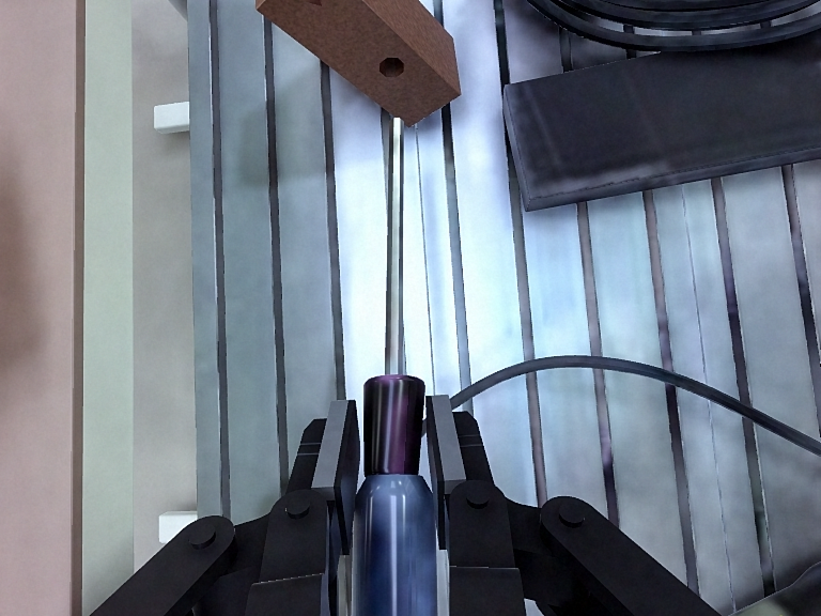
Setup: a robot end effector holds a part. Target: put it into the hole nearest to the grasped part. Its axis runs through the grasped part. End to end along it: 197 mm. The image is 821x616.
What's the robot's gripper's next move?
Tilt the part's back end 4 degrees to the right, pivoting on its leading end. Then guide it straight in.

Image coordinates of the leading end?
[396, 123]

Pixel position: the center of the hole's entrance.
[391, 67]

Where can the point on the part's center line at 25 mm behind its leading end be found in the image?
[396, 176]

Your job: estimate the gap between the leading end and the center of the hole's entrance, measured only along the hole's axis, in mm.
28.1

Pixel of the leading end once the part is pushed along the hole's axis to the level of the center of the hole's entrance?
[391, 66]

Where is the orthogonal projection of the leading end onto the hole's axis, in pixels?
[396, 123]

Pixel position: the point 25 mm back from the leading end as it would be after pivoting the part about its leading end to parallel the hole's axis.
[401, 178]
